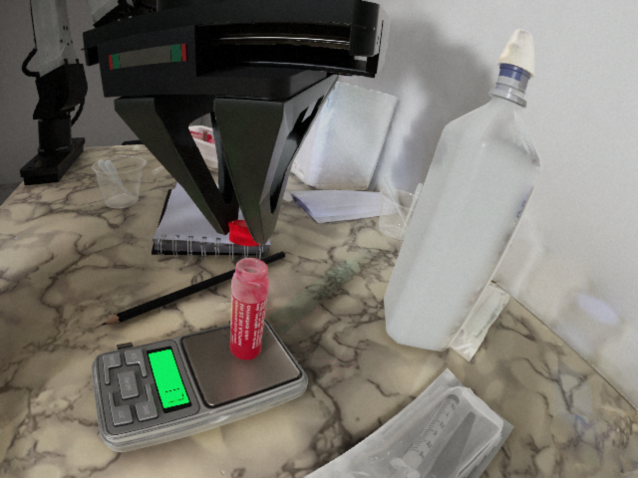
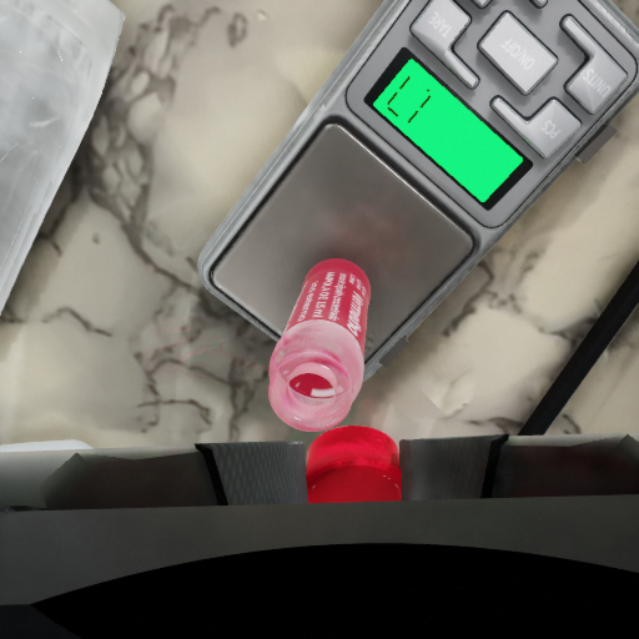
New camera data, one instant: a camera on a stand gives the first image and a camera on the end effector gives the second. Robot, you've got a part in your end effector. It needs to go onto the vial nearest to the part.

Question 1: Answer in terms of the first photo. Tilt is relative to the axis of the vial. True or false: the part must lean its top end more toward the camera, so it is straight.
True

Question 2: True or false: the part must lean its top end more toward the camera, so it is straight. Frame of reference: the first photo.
True

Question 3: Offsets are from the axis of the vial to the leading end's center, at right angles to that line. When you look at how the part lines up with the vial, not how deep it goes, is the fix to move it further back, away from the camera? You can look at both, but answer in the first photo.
No

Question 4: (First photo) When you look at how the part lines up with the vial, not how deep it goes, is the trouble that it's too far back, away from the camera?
Yes

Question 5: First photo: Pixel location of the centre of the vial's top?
x=252, y=266

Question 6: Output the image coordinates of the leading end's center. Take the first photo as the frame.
x=244, y=241

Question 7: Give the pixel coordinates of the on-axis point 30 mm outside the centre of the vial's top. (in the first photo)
x=258, y=208

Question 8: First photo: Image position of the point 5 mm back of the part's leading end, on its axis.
x=246, y=231

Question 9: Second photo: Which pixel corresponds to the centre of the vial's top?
x=309, y=397

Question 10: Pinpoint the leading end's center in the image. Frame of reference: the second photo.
x=352, y=455

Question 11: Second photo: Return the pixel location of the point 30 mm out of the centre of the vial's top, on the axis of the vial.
x=281, y=507

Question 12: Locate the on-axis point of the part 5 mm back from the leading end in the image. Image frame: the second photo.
x=354, y=479

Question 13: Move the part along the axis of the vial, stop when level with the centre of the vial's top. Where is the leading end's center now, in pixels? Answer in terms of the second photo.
x=355, y=432

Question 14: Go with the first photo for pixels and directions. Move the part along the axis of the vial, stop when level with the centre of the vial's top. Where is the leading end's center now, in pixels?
x=243, y=253

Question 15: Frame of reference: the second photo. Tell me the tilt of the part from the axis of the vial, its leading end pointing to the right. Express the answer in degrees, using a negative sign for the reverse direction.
-8

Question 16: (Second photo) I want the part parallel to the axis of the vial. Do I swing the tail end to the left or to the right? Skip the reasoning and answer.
Left
